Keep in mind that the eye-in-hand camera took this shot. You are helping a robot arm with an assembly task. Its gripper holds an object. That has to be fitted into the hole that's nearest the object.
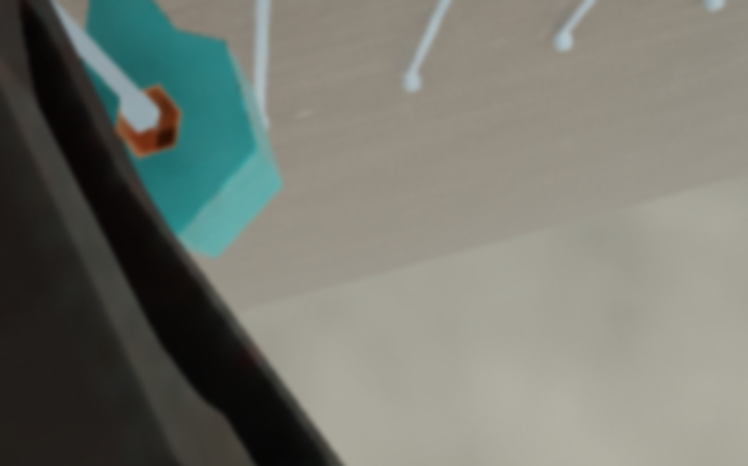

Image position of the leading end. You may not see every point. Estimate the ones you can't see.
(148, 119)
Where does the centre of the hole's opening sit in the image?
(148, 121)
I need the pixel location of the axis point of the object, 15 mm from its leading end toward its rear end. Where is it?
(102, 72)
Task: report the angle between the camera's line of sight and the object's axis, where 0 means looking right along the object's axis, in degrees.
32°
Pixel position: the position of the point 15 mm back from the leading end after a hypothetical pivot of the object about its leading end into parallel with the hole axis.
(125, 97)
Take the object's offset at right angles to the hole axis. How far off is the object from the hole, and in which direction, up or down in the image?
2 mm down
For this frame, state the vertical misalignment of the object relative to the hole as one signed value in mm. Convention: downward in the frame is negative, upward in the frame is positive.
-2 mm
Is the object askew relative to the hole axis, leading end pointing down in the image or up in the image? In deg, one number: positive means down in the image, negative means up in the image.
13
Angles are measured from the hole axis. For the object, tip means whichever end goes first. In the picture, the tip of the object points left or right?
right
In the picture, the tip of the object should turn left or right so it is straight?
left
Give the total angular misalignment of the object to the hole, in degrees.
18°
